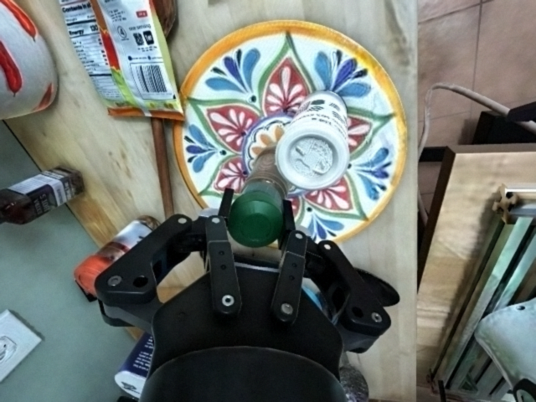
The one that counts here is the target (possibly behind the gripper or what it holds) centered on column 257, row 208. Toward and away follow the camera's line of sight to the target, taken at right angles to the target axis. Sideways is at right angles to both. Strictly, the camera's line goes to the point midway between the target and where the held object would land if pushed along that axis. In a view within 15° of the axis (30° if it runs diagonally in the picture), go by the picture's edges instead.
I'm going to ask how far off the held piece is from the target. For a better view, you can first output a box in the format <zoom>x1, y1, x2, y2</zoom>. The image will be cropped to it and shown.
<zoom>210, 160, 310, 260</zoom>
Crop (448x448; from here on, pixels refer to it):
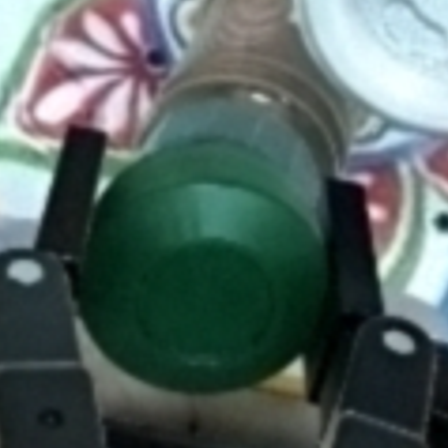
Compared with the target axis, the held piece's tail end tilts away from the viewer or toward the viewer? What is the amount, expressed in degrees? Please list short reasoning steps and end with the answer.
Leading end at (203, 245)
10 mm back along its center line: (204, 277)
If it were straight, that would be at (188, 279)
The difference has a component of 6.6 px toward the viewer
At about 4.79 px/mm, that's 6.6 / 4.79 = 1.4 mm
Its tail end leans asin(1.4 / 10) = 8° that way, so its leading end points away from the viewer
Answer: 8° toward
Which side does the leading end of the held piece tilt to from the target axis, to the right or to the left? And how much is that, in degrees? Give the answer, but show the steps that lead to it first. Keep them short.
Leading end at (203, 245)
10 mm back along its center line: (204, 277)
If it were straight, that would be at (188, 279)
The difference has a component of 13.5 px to the right
At about 6.09 px/mm, that's 13.5 / 6.09 = 2.2 mm
Its tail end leans asin(2.2 / 10) = 13° that way, so its leading end points to the left
Answer: 13° left
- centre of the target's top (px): (213, 217)
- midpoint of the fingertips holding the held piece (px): (208, 195)
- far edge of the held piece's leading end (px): (167, 336)
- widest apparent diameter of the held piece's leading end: 233 px
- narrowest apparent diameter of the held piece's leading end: 199 px
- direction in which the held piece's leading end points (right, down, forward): [-0.06, -0.47, 0.88]
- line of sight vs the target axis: 35°
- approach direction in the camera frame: [0.20, -0.50, 0.84]
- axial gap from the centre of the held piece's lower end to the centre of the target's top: 9.1 mm
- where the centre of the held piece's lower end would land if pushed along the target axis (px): (215, 217)
